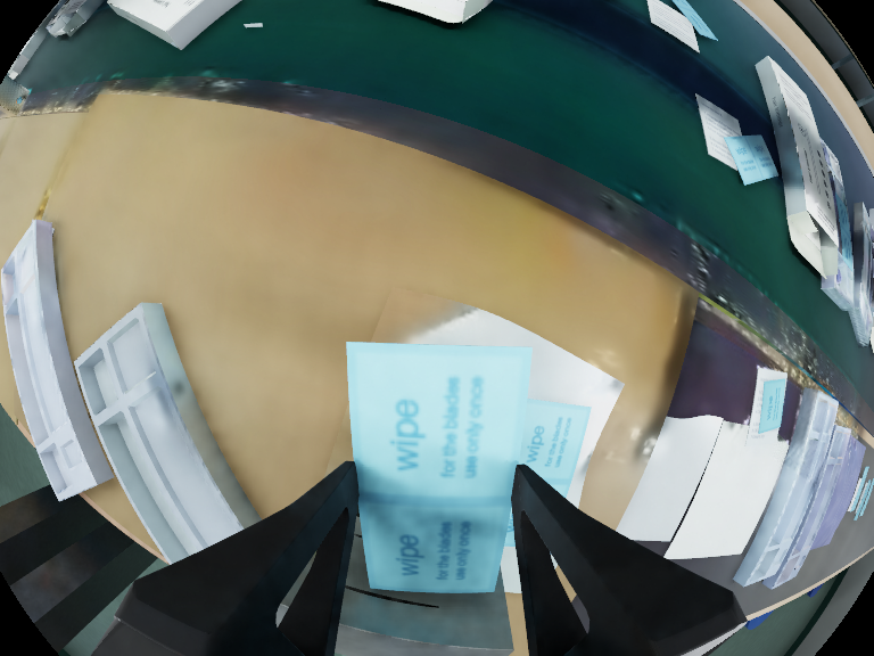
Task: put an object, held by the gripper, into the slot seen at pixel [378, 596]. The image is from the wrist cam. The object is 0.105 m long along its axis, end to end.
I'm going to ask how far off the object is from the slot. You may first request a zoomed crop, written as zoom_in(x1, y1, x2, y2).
zoom_in(240, 216, 680, 656)
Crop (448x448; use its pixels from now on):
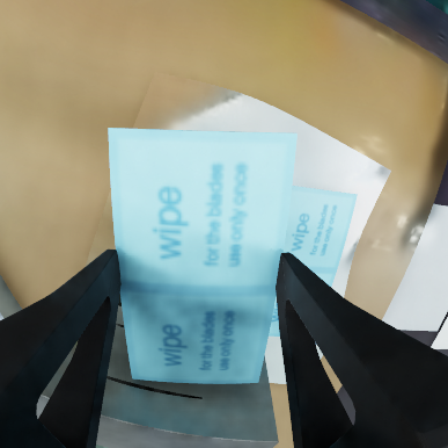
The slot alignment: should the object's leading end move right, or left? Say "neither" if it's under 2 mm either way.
left
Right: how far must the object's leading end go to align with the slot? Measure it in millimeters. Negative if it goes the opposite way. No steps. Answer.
-19
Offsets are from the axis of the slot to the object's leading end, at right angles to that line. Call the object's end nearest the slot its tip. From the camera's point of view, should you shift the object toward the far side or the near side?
The near side
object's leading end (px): (195, 383)
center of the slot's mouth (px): (140, 386)
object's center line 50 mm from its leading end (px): (197, 296)
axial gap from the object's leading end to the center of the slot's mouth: 8 mm
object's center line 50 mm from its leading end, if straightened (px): (239, 302)
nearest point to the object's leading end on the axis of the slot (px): (144, 377)
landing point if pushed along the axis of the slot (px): (189, 391)
